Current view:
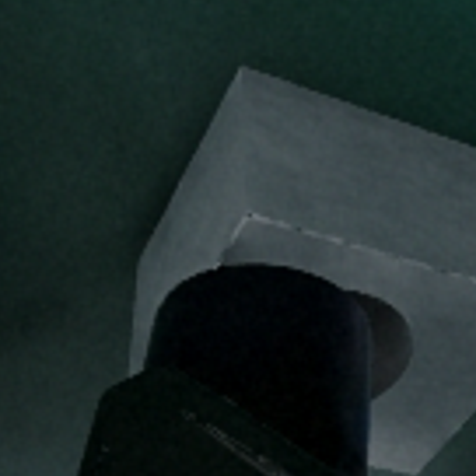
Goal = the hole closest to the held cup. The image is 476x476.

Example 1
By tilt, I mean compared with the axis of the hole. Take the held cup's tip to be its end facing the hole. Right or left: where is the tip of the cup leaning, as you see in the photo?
right
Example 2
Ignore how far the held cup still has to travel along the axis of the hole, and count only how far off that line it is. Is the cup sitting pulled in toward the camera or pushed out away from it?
Pulled in toward the camera, 25 mm.
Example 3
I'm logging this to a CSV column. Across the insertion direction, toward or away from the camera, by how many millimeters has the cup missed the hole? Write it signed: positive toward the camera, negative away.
25
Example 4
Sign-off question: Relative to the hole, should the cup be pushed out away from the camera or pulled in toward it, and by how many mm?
Out away from the camera, 25 mm
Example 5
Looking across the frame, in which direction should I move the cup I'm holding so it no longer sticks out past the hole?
To the right.
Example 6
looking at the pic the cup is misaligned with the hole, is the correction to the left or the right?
to the right
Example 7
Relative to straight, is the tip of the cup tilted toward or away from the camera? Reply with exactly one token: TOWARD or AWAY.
TOWARD
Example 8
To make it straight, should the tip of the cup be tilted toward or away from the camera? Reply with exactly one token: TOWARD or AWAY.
AWAY
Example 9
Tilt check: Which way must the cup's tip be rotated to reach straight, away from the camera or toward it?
The tip must be rotated 4.6° away from the camera.
